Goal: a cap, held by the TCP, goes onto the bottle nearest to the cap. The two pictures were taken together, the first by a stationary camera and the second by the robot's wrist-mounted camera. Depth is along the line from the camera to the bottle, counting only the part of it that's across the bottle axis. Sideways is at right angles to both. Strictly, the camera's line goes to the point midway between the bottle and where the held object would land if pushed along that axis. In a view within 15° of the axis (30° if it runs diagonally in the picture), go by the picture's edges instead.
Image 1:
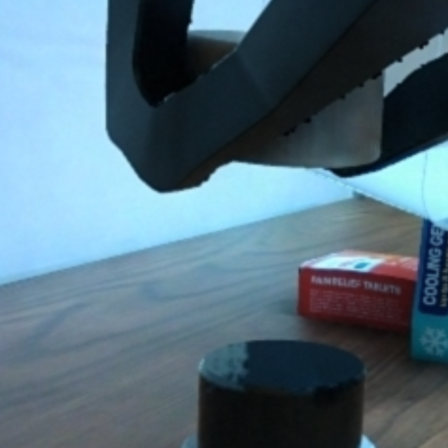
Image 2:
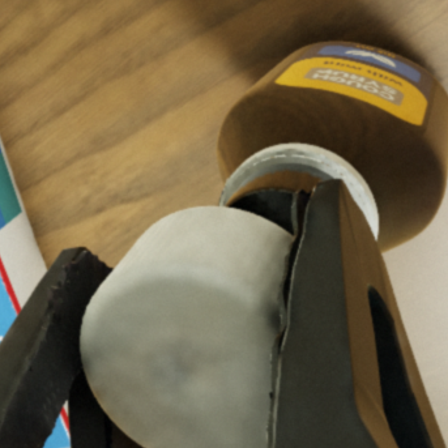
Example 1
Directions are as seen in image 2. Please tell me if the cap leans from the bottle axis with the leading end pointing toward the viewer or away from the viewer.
Toward
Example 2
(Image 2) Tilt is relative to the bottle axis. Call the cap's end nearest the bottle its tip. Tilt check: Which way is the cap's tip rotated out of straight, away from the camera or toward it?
The tip is rotated 5° toward the camera.
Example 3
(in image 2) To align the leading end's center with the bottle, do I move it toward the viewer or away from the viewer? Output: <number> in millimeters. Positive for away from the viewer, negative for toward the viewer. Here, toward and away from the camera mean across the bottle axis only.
5.9
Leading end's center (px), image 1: [279, 147]
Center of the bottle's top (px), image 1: [284, 361]
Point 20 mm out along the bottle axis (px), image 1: [291, 233]
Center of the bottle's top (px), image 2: [277, 257]
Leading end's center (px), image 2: [228, 307]
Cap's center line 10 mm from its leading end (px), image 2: [203, 349]
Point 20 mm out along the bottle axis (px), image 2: [248, 310]
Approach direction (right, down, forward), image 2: [0.25, -0.29, 0.93]
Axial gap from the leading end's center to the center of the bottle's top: 32.0 mm
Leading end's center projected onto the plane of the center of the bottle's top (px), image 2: [279, 222]
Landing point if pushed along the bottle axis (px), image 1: [269, 349]
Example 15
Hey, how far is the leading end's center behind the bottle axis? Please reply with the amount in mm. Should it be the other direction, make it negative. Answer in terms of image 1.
6.0
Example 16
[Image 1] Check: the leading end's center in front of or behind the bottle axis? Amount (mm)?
6.0 mm behind
